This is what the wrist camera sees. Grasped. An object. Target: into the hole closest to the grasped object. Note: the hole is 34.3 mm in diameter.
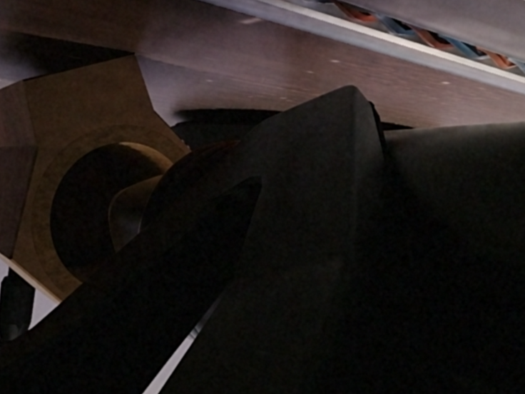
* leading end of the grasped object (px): [141, 223]
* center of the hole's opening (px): [124, 217]
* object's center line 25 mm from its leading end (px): [196, 235]
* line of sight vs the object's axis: 23 deg
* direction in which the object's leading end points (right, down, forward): [-0.49, 0.03, 0.87]
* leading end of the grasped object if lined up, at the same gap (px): [152, 224]
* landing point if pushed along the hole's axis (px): [114, 217]
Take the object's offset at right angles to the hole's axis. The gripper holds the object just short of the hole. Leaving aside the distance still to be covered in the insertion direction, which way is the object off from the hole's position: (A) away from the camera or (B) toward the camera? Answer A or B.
B
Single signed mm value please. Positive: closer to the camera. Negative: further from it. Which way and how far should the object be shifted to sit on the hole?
-2.5
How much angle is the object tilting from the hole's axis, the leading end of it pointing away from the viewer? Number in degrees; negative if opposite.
0
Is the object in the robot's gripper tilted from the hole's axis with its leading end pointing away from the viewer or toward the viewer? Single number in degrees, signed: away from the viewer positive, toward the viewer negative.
0
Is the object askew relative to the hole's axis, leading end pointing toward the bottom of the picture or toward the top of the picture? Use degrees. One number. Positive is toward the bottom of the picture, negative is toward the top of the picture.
1
